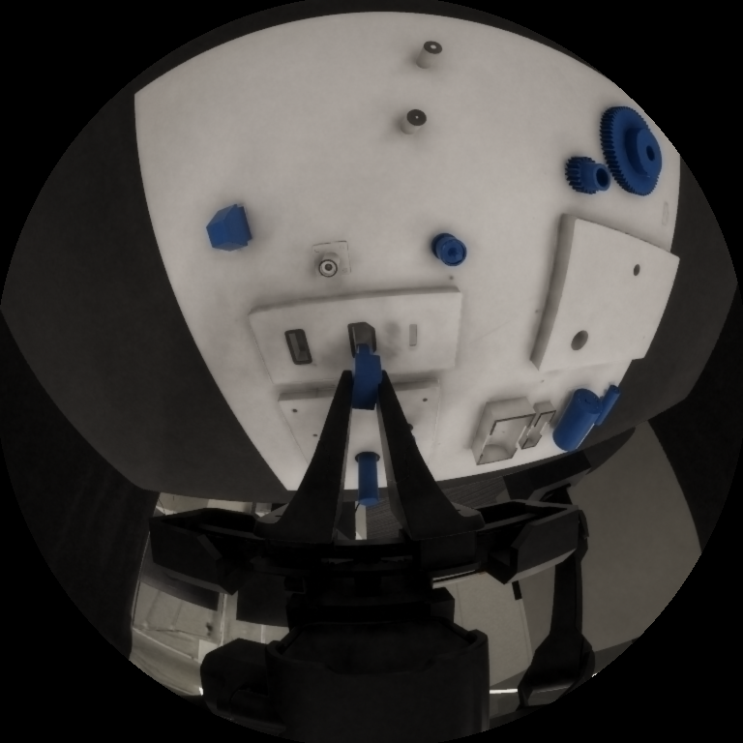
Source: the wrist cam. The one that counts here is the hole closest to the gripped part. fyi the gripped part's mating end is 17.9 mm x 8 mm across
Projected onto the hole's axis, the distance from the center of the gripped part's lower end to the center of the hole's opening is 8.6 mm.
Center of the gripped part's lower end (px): [363, 358]
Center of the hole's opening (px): [362, 340]
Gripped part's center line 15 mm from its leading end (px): [364, 376]
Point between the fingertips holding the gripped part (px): [361, 373]
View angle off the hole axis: 32.2°
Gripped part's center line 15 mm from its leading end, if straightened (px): [364, 376]
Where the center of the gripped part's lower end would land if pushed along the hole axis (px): [363, 349]
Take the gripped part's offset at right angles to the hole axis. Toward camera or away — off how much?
6 mm away from the camera.
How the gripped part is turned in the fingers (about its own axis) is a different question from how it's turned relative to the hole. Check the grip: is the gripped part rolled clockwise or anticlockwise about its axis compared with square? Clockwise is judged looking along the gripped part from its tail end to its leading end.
Clockwise
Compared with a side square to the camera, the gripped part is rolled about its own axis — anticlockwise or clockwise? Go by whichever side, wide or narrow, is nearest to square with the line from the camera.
Clockwise
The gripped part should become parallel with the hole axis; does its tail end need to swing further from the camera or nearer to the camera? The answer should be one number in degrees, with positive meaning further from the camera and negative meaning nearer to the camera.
0.1
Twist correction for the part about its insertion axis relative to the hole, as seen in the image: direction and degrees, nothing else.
counterclockwise 16.2°
